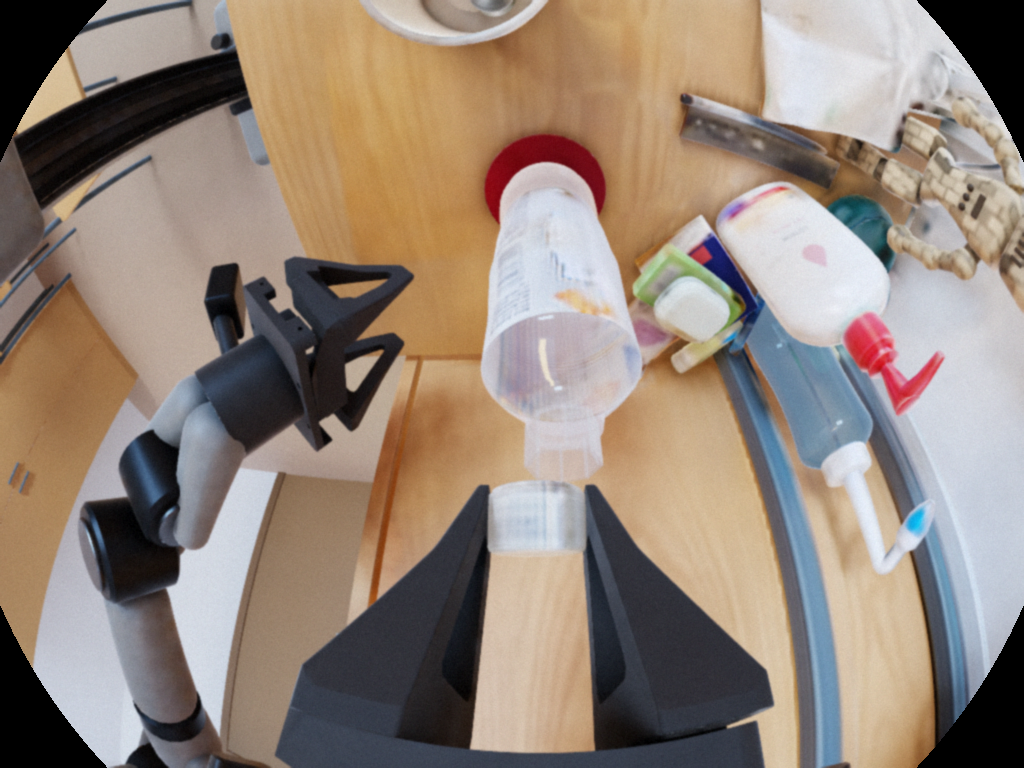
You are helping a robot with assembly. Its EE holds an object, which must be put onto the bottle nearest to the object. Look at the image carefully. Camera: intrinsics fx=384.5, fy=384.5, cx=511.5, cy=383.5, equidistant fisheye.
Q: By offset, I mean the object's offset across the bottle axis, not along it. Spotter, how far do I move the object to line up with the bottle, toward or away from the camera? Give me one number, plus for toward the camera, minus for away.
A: +3.3 mm
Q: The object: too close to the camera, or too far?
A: Too far
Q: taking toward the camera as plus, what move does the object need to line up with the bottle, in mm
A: +3.3 mm
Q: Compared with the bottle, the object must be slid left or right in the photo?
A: Right
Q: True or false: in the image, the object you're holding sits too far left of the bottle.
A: True
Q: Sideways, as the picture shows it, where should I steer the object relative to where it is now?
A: Further right
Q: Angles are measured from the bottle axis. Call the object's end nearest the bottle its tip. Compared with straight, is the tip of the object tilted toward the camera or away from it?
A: The tip is tilted 10.9° toward the camera.
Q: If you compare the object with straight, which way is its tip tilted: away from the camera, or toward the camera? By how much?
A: Toward the camera, 10.9 degrees
